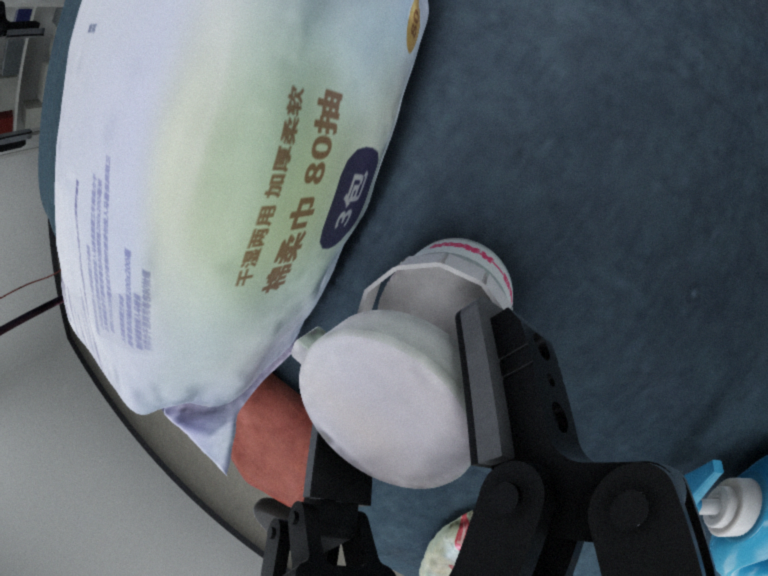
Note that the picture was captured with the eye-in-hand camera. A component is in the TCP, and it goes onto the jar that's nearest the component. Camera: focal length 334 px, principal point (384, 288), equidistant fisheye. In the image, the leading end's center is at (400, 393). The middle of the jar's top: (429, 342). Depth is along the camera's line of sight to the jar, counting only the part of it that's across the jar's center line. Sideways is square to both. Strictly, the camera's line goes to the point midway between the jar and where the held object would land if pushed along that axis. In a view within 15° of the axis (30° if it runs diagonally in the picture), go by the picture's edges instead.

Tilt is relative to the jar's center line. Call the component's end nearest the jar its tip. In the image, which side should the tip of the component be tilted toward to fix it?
Left
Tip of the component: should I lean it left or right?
Left.
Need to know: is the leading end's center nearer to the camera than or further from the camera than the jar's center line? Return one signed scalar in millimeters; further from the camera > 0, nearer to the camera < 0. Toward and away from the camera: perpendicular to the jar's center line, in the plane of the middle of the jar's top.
+10.3
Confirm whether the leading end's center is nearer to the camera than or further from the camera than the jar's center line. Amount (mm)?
Further, 10.3 mm
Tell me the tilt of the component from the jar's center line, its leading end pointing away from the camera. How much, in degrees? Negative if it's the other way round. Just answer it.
-3.3
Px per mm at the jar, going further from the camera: 2.8
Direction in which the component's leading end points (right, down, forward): [0.48, -0.34, 0.81]
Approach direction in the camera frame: [0.38, -0.34, 0.86]
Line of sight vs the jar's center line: 33.0°
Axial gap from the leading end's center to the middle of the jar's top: 15.1 mm
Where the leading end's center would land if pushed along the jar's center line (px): (416, 366)
